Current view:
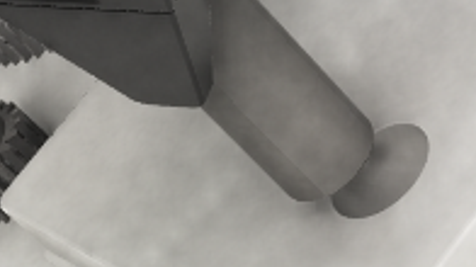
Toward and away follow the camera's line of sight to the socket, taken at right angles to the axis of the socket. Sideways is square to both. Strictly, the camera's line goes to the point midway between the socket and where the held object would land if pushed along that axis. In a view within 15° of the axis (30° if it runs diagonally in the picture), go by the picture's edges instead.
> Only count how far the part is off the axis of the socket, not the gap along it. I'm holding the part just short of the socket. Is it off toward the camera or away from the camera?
It's off away from the camera.
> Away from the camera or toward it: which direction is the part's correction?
Toward the camera.
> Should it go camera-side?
Yes.
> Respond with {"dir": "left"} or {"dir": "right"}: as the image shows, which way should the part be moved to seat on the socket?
{"dir": "right"}
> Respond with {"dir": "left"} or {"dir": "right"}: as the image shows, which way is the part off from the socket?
{"dir": "left"}
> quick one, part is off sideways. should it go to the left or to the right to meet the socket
to the right
